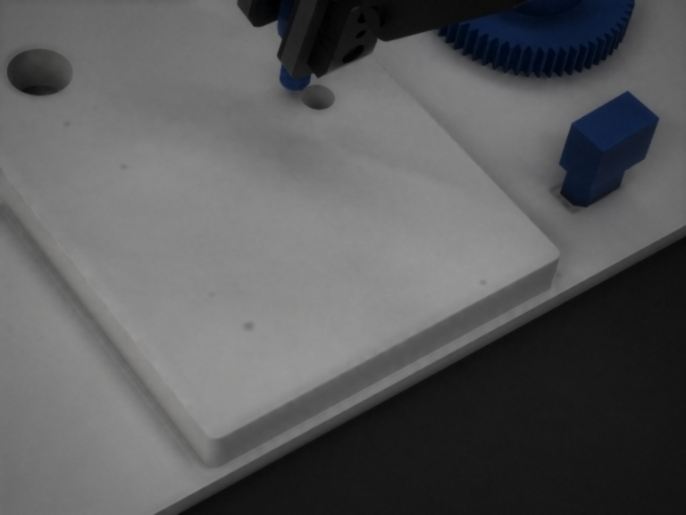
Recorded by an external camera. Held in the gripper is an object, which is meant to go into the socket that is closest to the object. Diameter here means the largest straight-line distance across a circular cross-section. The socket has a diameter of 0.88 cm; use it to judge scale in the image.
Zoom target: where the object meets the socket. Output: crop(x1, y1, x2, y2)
crop(250, 10, 380, 140)
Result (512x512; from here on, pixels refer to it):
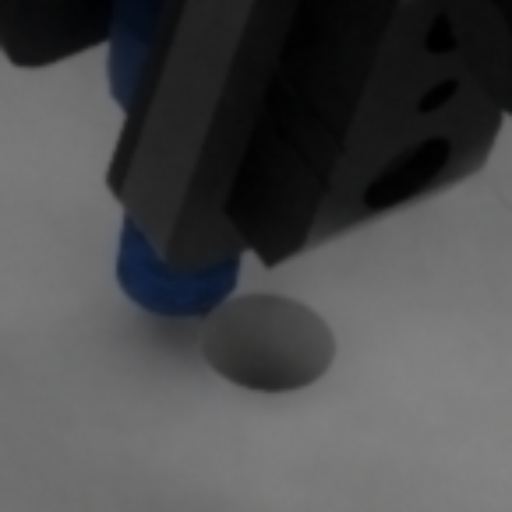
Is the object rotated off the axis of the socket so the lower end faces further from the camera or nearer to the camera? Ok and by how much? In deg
further, 7°
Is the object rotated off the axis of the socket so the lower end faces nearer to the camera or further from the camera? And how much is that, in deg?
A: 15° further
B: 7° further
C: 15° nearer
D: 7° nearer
B
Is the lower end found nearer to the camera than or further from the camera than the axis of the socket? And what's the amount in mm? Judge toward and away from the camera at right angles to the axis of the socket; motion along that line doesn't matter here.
further, 1.6 mm
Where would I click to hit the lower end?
(177, 270)
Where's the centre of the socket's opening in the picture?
(267, 340)
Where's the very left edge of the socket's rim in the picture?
(200, 331)
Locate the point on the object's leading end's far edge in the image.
(184, 221)
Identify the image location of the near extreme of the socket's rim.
(260, 388)
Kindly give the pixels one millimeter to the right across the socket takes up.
15.0
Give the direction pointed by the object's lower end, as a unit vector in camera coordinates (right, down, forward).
[-0.11, 0.52, 0.85]
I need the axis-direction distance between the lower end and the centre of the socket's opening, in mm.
3.8 mm
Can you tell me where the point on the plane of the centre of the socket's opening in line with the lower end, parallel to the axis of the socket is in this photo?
(171, 309)
